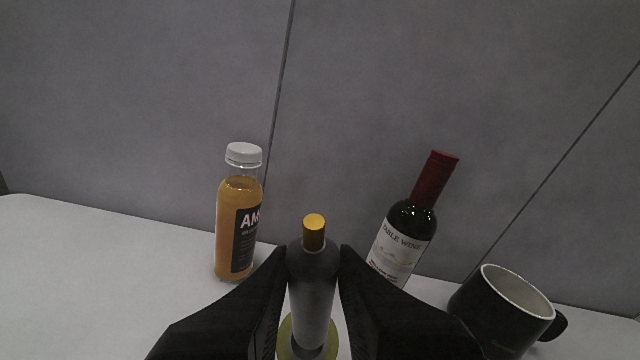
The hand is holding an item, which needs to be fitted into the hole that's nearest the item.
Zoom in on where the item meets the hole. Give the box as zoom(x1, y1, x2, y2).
zoom(250, 220, 390, 360)
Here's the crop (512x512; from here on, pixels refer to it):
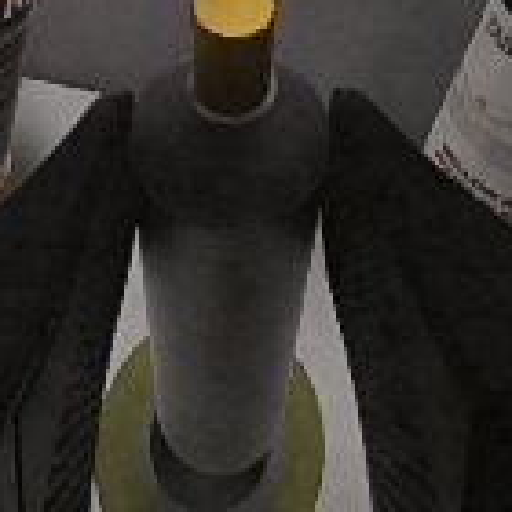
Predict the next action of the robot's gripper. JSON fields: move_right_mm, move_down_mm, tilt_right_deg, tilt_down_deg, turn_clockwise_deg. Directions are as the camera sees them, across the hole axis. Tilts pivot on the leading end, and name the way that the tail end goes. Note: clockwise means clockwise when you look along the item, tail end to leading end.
{"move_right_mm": -2.0, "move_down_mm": 0.4, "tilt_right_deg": 1, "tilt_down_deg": 1, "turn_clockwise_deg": 0}
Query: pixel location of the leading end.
(221, 395)
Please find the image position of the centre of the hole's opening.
(210, 435)
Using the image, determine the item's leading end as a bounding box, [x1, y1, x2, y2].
[157, 325, 285, 477]
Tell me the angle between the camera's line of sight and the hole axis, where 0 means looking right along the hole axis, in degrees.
14°
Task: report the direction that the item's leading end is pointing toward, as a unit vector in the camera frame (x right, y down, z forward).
[-0.04, 0.80, 0.59]
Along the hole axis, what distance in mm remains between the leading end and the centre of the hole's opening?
Hard to tell when looking along the axis: about 10 to 33 mm. A look from the side would help.
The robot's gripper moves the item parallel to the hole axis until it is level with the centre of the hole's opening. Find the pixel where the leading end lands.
(218, 434)
